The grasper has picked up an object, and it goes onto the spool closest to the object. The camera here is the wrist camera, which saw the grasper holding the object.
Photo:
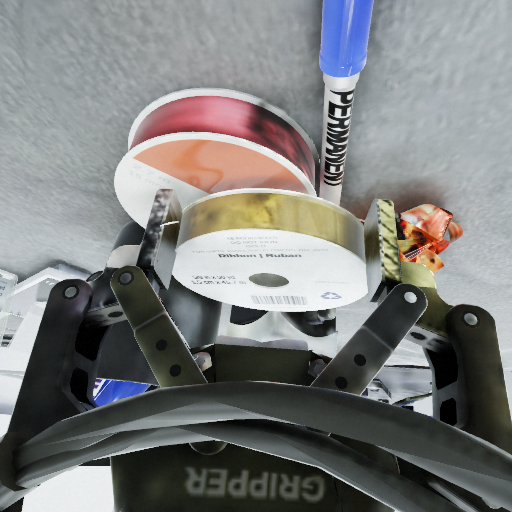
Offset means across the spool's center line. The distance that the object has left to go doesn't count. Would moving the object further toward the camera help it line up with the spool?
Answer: Yes
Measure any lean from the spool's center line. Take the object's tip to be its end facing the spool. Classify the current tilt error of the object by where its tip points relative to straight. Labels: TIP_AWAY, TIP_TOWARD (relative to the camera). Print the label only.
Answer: TIP_TOWARD
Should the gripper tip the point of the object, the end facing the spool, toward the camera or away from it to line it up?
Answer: Away from it
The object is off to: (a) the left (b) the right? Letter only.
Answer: b
